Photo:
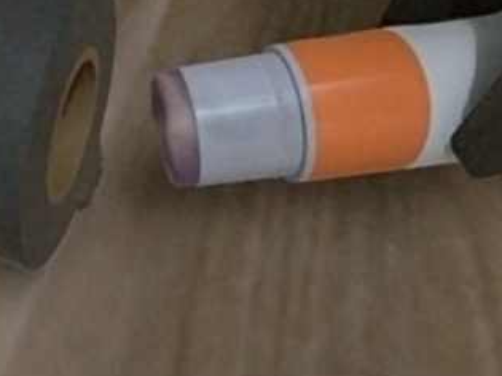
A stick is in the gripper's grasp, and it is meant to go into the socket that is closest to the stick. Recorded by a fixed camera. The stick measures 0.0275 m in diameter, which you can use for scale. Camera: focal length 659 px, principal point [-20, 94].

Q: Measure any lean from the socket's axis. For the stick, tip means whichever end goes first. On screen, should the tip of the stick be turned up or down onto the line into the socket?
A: up

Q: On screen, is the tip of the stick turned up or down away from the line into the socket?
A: down

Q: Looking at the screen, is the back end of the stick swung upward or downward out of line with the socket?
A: upward

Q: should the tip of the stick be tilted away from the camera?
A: yes

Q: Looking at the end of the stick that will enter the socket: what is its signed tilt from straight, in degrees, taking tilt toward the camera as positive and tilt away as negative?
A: 14°

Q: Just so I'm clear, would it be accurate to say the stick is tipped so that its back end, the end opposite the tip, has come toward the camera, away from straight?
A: No

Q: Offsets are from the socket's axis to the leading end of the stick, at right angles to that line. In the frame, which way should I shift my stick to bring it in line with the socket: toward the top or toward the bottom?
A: bottom

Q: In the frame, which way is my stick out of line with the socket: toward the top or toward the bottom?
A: top

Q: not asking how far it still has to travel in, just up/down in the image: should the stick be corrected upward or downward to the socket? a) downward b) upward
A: a
